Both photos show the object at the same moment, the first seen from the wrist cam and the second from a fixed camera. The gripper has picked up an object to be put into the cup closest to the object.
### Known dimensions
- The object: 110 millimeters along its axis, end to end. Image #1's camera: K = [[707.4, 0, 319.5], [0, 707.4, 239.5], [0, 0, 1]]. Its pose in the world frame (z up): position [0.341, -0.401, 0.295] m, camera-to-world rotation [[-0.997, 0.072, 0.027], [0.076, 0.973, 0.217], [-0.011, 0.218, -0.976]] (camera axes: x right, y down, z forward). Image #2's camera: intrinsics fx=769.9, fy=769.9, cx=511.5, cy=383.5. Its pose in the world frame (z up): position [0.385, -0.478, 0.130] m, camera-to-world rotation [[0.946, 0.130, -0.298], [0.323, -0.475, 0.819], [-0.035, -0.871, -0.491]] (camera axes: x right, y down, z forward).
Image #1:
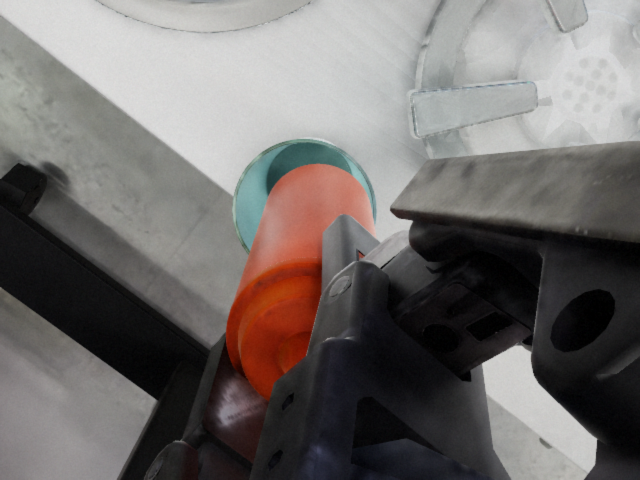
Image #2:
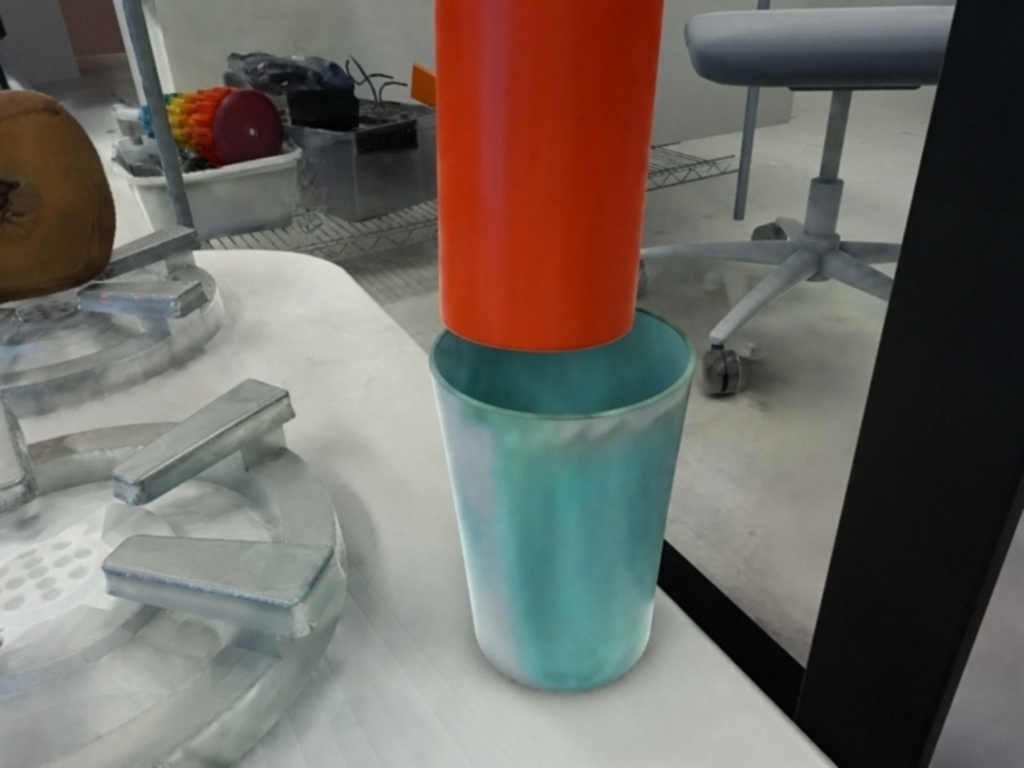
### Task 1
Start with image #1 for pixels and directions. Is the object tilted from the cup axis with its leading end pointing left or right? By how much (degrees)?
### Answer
Right, 0.5°

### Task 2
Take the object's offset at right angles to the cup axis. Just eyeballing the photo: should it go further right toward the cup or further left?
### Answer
It should go further left.

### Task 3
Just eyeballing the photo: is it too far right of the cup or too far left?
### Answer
It's too far right.

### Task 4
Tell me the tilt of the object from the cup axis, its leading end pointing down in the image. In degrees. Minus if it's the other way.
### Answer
-7.5

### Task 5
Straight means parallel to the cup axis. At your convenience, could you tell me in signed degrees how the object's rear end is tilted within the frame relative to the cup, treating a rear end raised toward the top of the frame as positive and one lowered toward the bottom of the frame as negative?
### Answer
-7.5°
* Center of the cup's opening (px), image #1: (304,211)
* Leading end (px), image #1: (318,214)
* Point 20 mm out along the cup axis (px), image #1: (302,223)
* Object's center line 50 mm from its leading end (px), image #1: (314,276)
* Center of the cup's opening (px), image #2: (560,347)
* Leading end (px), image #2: (536,320)
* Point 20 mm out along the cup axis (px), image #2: (560,239)
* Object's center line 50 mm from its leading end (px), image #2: (548,7)
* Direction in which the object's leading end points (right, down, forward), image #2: [-0.02, 0.92, 0.39]
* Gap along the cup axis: 5 mm
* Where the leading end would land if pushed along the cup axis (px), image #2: (536,343)
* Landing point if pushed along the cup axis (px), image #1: (318,212)
